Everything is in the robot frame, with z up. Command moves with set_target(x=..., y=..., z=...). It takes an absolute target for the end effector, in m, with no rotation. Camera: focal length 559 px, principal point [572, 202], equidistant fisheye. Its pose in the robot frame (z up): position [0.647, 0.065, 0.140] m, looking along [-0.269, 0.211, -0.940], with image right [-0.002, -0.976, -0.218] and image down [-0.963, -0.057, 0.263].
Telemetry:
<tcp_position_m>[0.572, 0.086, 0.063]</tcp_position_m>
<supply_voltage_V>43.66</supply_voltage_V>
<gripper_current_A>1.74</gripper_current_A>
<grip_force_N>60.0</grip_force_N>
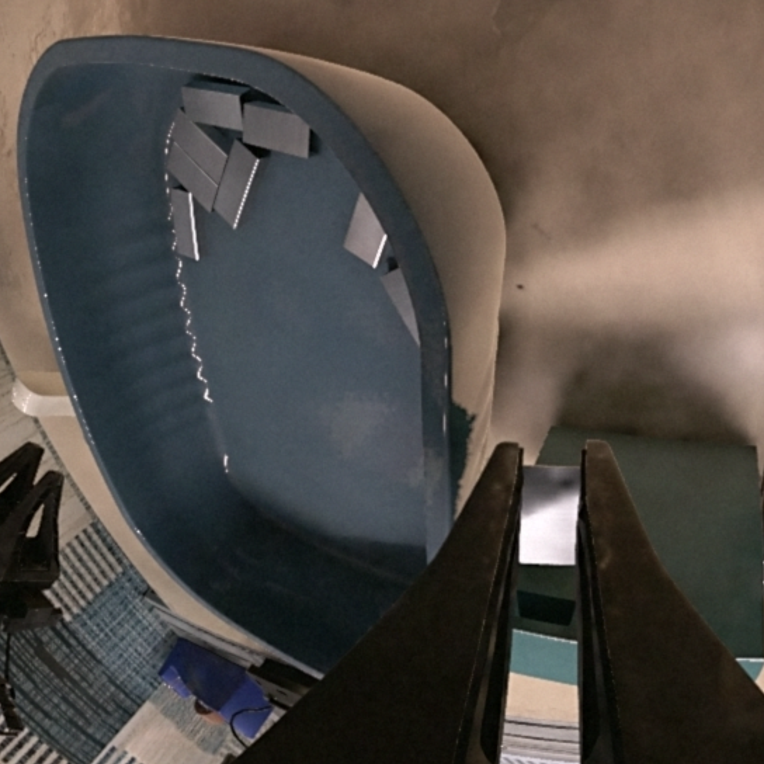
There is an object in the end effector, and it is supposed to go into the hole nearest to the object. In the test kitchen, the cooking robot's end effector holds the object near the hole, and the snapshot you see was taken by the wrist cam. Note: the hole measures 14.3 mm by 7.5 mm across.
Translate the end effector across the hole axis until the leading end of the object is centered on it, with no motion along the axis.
set_target(x=0.572, y=0.087, z=0.067)
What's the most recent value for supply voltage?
43.66 V
